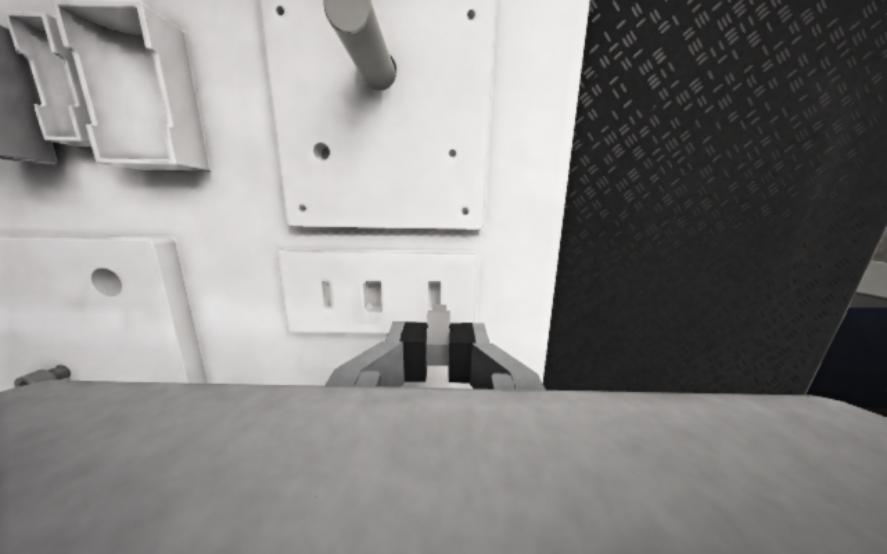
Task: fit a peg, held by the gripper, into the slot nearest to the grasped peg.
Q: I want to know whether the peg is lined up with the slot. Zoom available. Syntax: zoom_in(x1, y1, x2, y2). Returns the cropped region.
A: zoom_in(370, 250, 510, 390)
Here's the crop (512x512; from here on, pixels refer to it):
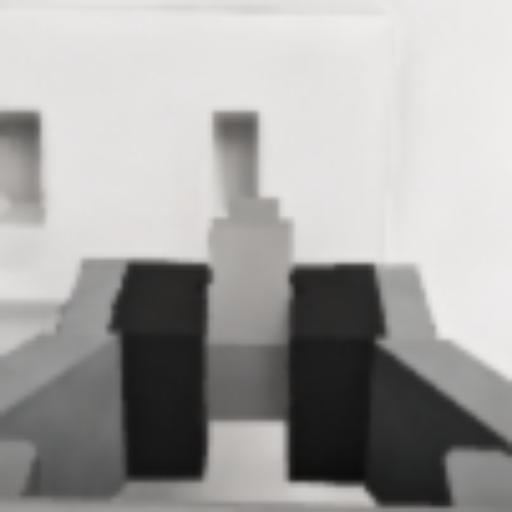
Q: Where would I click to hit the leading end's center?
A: [253, 261]
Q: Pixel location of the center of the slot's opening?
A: [234, 174]
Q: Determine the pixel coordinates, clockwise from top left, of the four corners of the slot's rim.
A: [210, 113], [259, 113], [257, 233], [210, 232]
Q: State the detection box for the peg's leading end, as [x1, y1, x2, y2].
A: [227, 197, 279, 323]
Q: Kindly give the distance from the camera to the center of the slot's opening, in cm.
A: 15.8 cm
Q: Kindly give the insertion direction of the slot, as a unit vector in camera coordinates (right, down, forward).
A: [0.00, -0.24, 0.97]
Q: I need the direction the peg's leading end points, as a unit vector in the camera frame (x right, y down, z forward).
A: [0.01, -0.33, 0.94]
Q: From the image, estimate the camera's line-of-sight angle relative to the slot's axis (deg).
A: 19°
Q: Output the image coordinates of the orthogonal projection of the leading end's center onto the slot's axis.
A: [224, 260]
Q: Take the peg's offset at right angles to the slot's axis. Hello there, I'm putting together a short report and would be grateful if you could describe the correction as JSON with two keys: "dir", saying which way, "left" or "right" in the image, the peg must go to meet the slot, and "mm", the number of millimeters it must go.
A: {"dir": "left", "mm": 4}
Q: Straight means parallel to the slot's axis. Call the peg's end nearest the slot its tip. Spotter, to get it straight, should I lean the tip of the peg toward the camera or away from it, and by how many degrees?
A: Away from the camera, 5°
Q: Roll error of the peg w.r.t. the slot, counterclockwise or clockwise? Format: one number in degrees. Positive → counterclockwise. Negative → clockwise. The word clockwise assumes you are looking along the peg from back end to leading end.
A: 0
